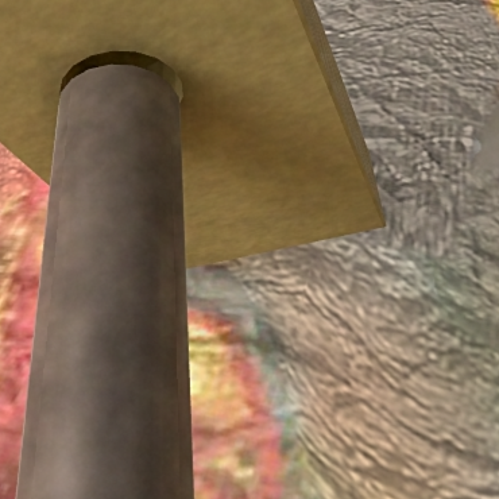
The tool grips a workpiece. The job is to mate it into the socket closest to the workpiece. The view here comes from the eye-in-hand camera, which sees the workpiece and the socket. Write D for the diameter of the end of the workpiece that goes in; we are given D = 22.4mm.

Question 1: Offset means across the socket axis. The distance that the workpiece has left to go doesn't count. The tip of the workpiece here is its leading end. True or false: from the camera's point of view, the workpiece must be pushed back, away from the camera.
True
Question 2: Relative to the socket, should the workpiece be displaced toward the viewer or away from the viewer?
Away from the viewer
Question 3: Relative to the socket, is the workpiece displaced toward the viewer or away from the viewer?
Toward the viewer
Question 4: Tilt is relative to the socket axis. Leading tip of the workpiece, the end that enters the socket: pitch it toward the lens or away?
Toward the lens
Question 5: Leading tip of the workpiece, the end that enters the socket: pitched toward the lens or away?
Away
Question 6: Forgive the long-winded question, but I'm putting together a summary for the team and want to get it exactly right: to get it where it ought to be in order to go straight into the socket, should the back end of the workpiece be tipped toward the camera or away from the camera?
Away
